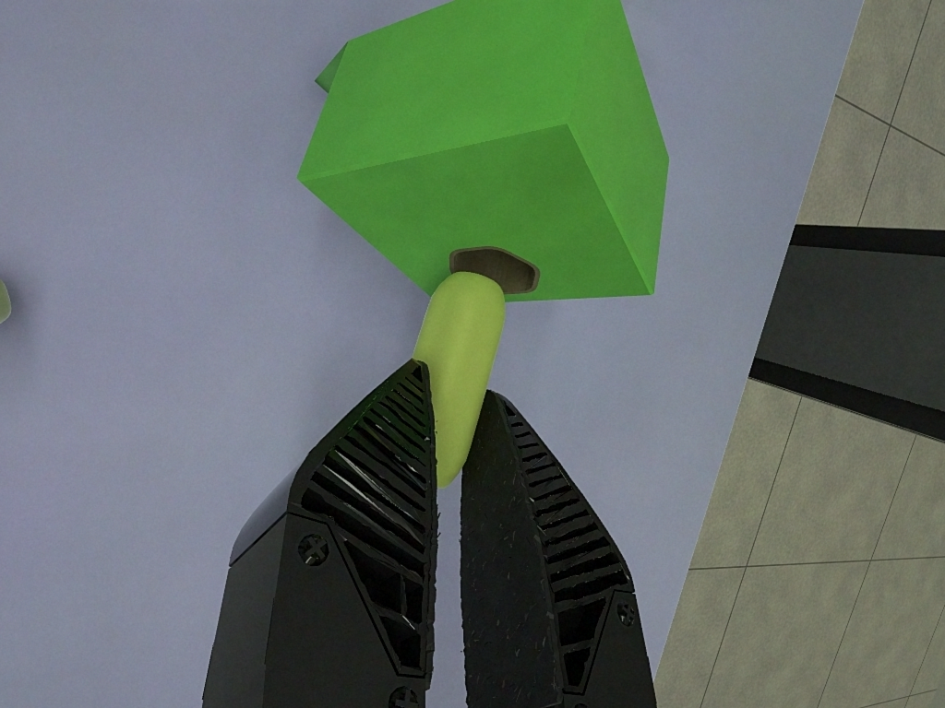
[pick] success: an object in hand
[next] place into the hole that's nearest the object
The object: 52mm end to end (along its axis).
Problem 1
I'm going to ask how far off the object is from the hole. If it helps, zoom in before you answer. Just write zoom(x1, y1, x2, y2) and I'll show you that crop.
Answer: zoom(310, 180, 610, 480)
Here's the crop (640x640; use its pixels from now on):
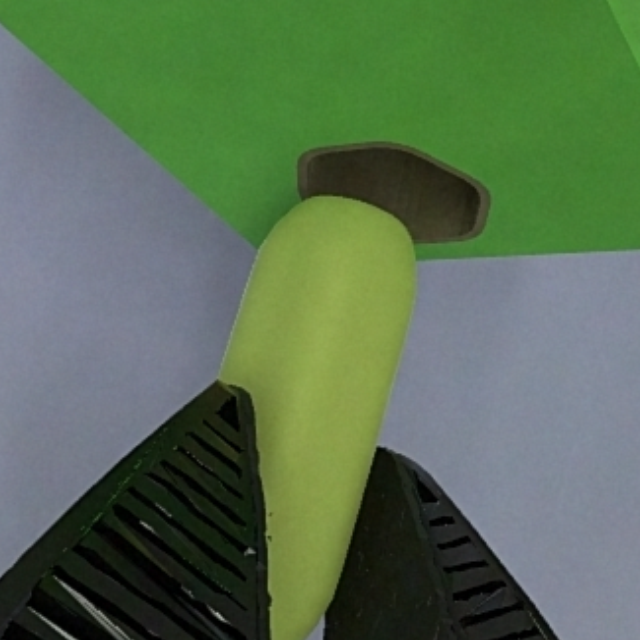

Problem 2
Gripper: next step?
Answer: Tilt the object's back end 3° right and 6° closer to the camera, pivoting on its leading end. Move the object 3.8 mm right and 2.3 mm farther from the camera. Then slide it straight in.

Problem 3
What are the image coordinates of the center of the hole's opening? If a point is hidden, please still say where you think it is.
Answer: (392, 196)

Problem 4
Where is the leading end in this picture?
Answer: (355, 218)

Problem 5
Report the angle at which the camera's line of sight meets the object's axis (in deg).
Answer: 69

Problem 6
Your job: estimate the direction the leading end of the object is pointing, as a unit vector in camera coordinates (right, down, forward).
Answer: [0.27, -0.93, 0.24]

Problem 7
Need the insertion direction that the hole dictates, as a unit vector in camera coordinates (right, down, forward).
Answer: [0.21, -0.92, 0.33]

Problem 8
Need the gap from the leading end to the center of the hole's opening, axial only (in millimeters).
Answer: 5.2

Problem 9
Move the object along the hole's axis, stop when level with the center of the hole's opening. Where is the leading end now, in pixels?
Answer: (364, 181)
